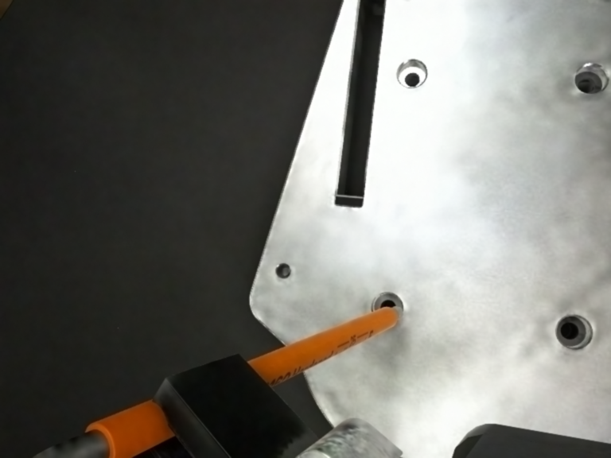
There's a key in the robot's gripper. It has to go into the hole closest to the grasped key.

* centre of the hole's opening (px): x=387, y=308
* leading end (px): x=398, y=312
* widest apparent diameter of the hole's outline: 30 px
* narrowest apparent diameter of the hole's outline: 29 px
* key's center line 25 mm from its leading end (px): x=373, y=323
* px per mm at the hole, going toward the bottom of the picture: 2.5
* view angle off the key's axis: 22°
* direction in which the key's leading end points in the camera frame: [0.49, -0.02, 0.87]
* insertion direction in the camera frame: [0.21, 0.12, 0.97]
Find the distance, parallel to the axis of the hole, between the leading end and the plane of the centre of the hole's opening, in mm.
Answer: Unclear from nearly end-on: roughly 0 to 20 mm. A side view would settle it.
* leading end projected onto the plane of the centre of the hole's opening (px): x=399, y=311
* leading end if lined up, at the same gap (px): x=385, y=308
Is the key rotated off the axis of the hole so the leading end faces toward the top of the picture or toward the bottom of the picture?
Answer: up
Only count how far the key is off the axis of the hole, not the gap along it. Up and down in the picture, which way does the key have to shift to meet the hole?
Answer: Up
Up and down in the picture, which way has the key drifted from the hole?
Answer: Down
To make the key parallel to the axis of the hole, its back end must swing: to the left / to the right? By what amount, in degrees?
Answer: 17° right
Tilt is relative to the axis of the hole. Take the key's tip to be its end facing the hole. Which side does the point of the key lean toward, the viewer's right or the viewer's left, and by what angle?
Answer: The viewer's right, 17°
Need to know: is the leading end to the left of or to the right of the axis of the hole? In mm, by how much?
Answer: 5 mm right
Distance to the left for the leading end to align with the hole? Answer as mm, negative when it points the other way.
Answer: 5
